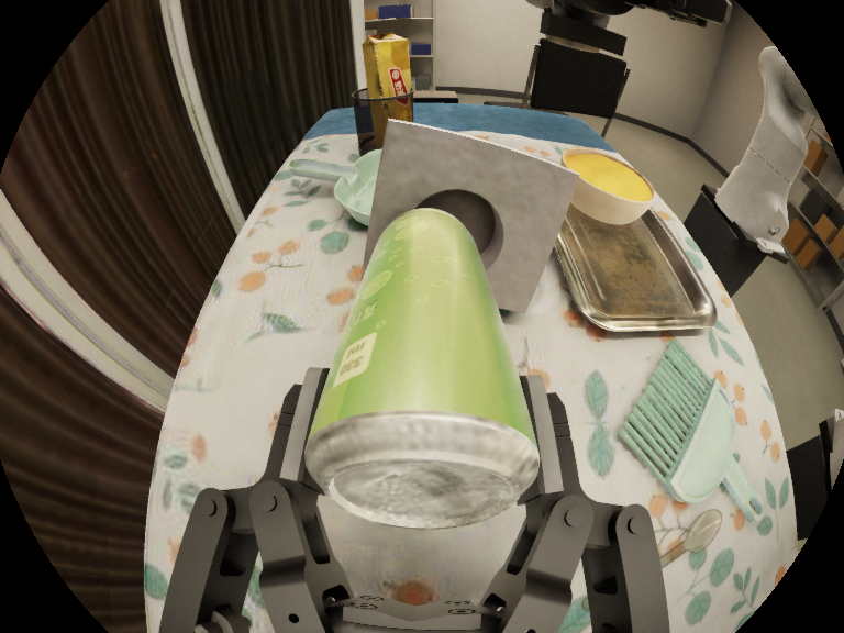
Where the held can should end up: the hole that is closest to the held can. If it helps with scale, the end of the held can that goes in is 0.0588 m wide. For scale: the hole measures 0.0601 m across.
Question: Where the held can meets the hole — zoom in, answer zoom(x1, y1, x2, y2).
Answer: zoom(180, 90, 620, 530)
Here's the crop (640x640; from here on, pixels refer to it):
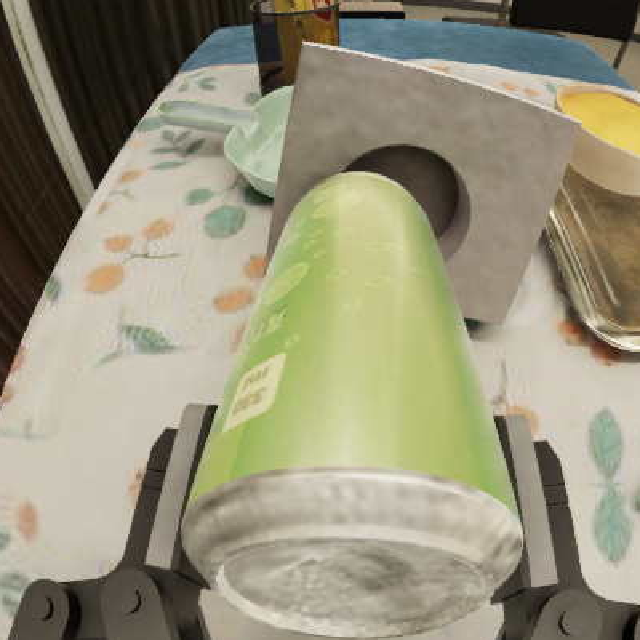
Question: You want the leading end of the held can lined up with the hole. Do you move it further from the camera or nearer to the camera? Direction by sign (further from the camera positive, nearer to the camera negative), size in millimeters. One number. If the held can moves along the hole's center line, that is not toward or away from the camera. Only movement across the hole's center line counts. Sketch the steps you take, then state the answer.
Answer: Leading end at [358, 236], hole at [400, 215]
Gap along the axis ≈ 6.1 mm
Pushed straight in, it lands at [358, 231]
Its miss has a component of 12.2 px further from the camera
Scale that way ≈ 2.23 px/mm
Offset = 12.2 / 2.23 = 5.5 mm
=> -5.5
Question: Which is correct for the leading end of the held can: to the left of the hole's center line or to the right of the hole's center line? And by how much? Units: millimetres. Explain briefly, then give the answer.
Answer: Leading end at [358, 236], hole at [400, 215]
Gap along the axis ≈ 6.1 mm
Pushed straight in, it lands at [358, 231]
Its miss has a component of 43.1 px to the left
Scale that way ≈ 2.4 px/mm
Offset = 43.1 / 2.4 = 18.0 mm
=> Left, 18.0 mm
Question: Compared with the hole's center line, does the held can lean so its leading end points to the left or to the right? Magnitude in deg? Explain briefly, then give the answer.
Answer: Leading end at [358, 236]
50 mm back along its center line: [355, 299]
If it were straight, that would be at [357, 296]
The difference has a component of 2.2 px to the left
At about 3.22 px/mm, that's 2.2 / 3.22 = 0.7 mm
Its rear end leans asin(0.7 / 50) = 1° that way, so its leading end points to the right
=> Right, 1 deg
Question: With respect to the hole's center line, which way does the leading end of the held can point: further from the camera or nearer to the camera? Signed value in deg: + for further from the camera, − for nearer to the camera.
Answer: -1
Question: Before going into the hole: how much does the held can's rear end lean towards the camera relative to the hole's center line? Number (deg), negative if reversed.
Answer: -1
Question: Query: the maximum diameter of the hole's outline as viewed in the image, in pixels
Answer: 143 px
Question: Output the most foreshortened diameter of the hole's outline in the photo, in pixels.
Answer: 134 px
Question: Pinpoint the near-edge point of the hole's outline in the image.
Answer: [394, 144]
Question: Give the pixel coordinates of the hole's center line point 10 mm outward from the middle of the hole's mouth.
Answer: [402, 223]
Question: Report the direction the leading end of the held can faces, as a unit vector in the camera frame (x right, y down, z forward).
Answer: [0.03, -0.57, 0.82]
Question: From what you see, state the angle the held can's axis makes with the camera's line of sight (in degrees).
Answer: 23 deg
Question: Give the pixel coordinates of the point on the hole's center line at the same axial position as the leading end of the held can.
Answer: [401, 220]
